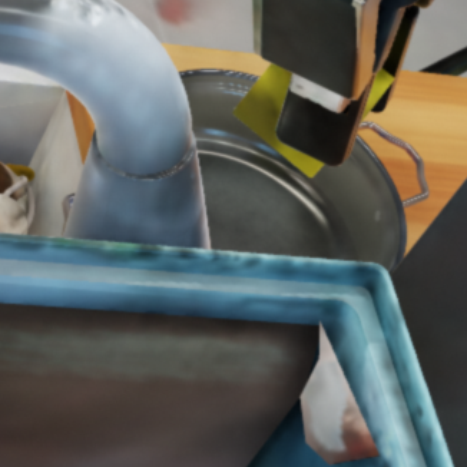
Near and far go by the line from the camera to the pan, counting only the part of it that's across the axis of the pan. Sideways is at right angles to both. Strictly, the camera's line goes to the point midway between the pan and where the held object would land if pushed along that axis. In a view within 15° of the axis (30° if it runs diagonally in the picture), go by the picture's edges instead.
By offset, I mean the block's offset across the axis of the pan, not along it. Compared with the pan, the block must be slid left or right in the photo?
Right
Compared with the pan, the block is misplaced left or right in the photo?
Left
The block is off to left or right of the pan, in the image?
Left
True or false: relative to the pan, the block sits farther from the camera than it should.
False
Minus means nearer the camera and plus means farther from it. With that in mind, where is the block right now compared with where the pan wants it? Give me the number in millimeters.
-8 mm
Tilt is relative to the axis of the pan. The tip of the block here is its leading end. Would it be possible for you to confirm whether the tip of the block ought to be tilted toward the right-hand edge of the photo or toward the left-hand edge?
It ought to be tilted toward the right-hand edge.
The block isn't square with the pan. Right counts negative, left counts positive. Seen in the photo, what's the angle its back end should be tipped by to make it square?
7°
